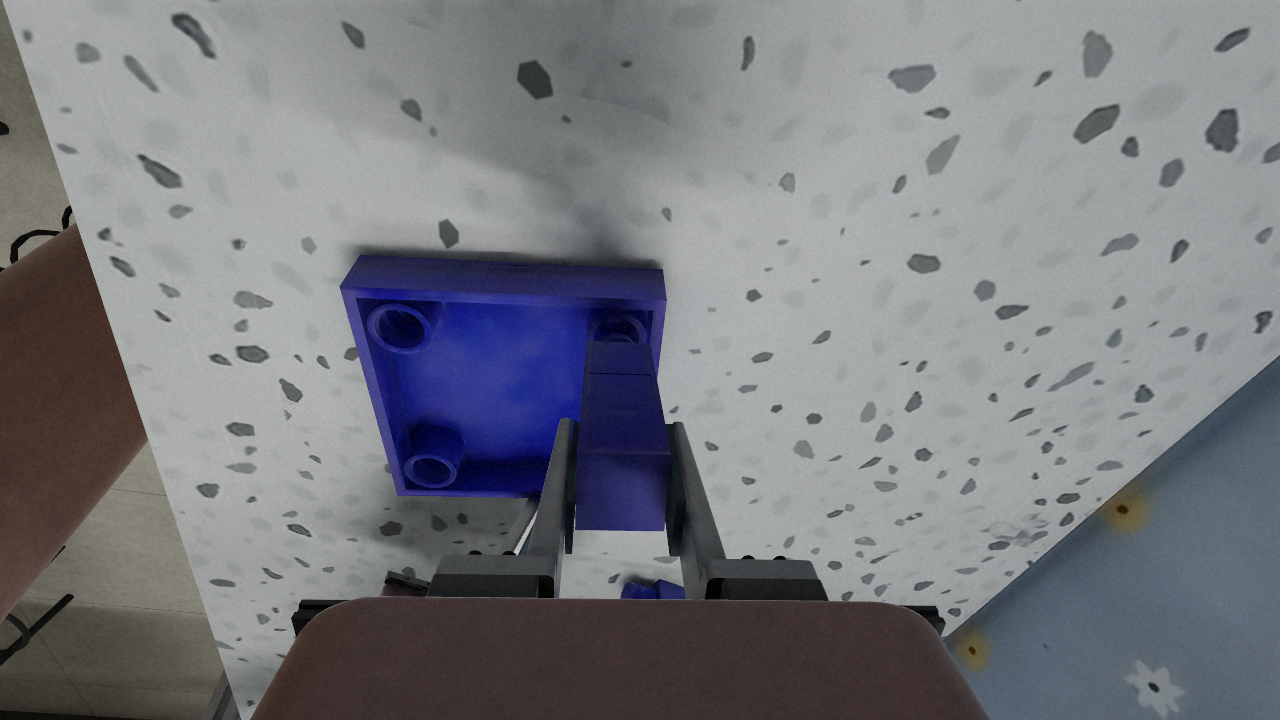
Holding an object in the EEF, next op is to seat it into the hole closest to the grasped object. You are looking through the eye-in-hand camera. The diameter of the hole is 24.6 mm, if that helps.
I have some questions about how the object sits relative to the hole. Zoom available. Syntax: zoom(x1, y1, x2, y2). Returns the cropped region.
zoom(470, 270, 720, 520)
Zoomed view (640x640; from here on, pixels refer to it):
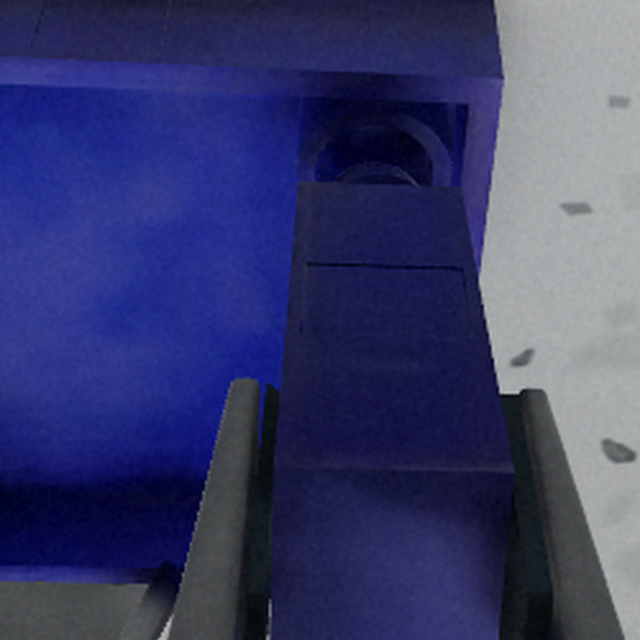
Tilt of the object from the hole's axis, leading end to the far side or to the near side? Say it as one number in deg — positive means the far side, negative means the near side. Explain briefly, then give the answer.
If it were straight, the object would be seen about 38° from end-on
It's seen about 21° from end-on
Its back end leans 38 - 21 = 17° to the near side, so its leading end points to the far side
Answer: 17
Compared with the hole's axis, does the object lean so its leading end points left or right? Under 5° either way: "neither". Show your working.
Leading end at (374,208)
50 mm back along its center line: (378,315)
If it were straight, that would be at (375,383)
The difference has a component of 3.4 px right
At about 5.75 px/mm, that's 3.4 / 5.75 = 0.6 mm
Its back end leans asin(0.6 / 50) = 1° that way, so its leading end points left
Answer: neither
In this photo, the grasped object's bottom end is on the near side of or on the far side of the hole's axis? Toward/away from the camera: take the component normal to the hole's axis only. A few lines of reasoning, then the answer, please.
Leading end at (374,208), hole at (373,173)
Gap along the axis ≈ 14.4 mm
Pushed straight in, it lands at (373,165)
Its miss has a component of 8.3 px to the near side
Scale that way ≈ 3.83 px/mm
Offset = 8.3 / 3.83 = 2.2 mm
Answer: near side
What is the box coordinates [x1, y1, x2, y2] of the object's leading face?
[322, 160, 425, 255]
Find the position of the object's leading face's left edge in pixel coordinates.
(322,209)
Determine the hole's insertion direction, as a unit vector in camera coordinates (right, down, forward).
[-0.04, -0.63, 0.78]
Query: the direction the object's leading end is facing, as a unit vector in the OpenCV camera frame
[-0.05, -0.38, 0.92]
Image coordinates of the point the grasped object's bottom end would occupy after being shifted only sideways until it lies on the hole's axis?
(374,216)
